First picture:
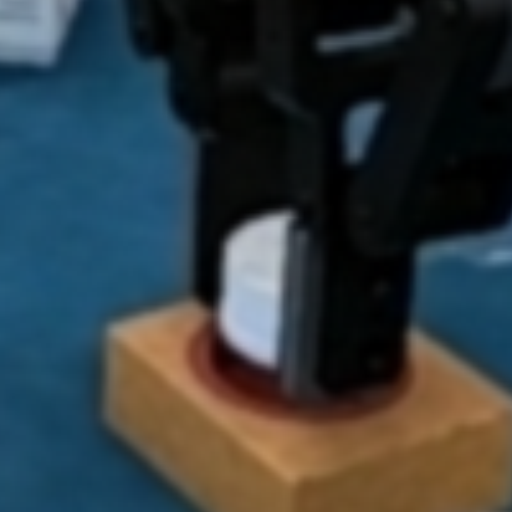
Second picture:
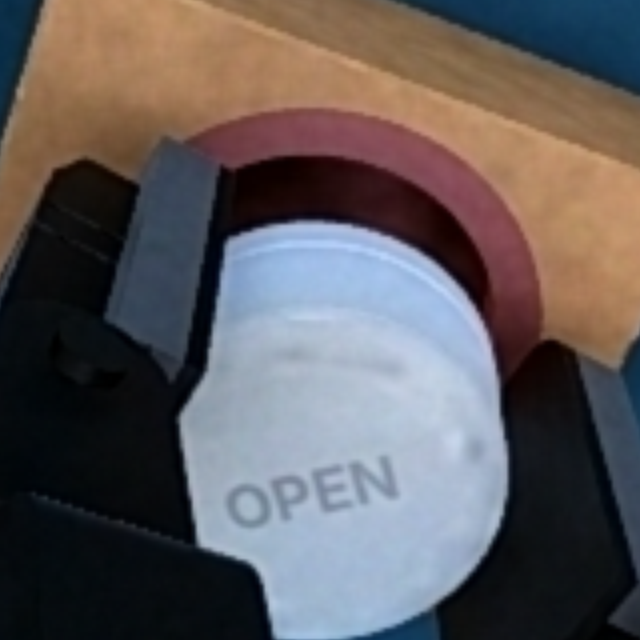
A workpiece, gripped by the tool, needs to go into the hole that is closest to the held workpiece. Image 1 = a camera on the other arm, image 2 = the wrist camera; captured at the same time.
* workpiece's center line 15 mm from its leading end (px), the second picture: (310, 479)
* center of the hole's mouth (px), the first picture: (299, 360)
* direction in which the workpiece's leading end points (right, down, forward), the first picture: [0.07, 0.90, 0.43]
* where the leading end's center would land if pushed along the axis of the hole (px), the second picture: (312, 358)
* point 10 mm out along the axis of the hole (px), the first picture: (302, 315)
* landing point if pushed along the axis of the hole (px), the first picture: (306, 353)
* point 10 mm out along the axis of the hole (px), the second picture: (308, 382)
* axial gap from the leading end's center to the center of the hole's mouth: 6.0 mm
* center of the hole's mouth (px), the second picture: (310, 328)

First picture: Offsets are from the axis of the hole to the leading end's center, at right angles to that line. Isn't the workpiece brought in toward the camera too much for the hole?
No
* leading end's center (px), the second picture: (311, 390)

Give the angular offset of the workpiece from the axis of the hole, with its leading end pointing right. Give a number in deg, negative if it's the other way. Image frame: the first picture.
+1
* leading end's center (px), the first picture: (308, 326)
